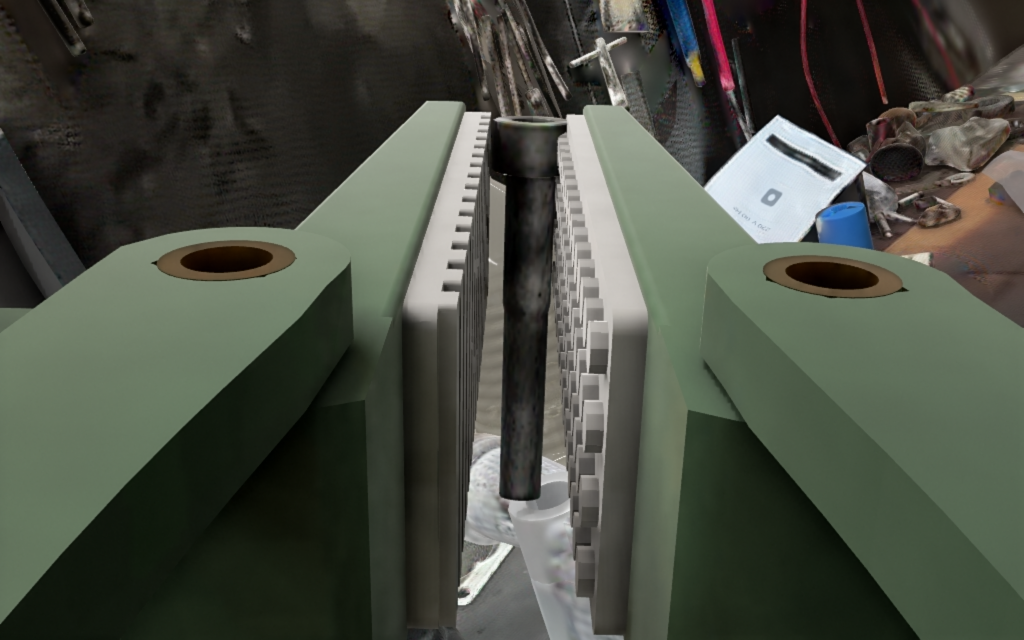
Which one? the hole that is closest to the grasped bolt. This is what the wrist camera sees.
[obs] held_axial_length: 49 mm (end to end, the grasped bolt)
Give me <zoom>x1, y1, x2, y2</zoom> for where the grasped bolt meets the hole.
<zoom>310, 320, 630, 640</zoom>
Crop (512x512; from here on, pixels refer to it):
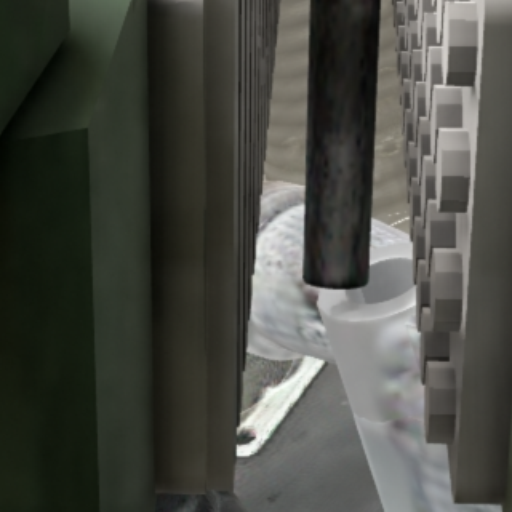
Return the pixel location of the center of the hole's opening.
[382, 279]
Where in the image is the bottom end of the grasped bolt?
[335, 284]
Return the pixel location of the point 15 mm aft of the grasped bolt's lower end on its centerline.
[341, 116]
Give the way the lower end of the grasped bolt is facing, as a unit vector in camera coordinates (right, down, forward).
[-0.03, 0.94, 0.35]
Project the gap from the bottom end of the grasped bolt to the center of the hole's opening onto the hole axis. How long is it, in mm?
2 mm
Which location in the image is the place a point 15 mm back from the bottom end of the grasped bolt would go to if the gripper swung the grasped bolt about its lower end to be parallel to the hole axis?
[280, 124]
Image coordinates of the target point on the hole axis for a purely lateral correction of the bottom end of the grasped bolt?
[375, 256]
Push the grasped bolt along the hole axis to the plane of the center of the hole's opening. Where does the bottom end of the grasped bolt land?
[343, 307]
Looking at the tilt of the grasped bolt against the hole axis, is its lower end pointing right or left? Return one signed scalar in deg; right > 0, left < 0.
-18.3
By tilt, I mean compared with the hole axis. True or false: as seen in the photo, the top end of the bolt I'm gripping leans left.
False
